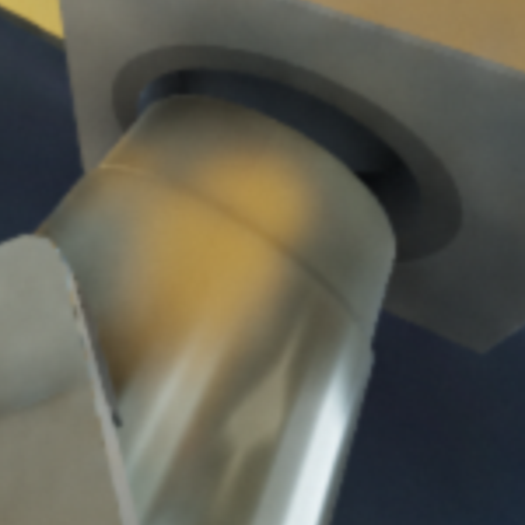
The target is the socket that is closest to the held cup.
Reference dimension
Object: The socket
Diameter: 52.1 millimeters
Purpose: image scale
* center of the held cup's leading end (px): (261, 179)
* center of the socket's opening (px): (267, 163)
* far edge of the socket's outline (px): (246, 218)
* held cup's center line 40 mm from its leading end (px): (146, 393)
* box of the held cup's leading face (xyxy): [148, 89, 397, 263]
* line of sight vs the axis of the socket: 62°
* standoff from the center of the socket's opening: 3.5 mm
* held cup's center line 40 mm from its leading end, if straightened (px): (173, 409)
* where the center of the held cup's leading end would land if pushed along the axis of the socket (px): (267, 163)
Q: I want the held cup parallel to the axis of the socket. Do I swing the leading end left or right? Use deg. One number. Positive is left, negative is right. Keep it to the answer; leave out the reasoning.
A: 6
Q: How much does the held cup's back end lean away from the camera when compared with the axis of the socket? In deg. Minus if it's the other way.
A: 2
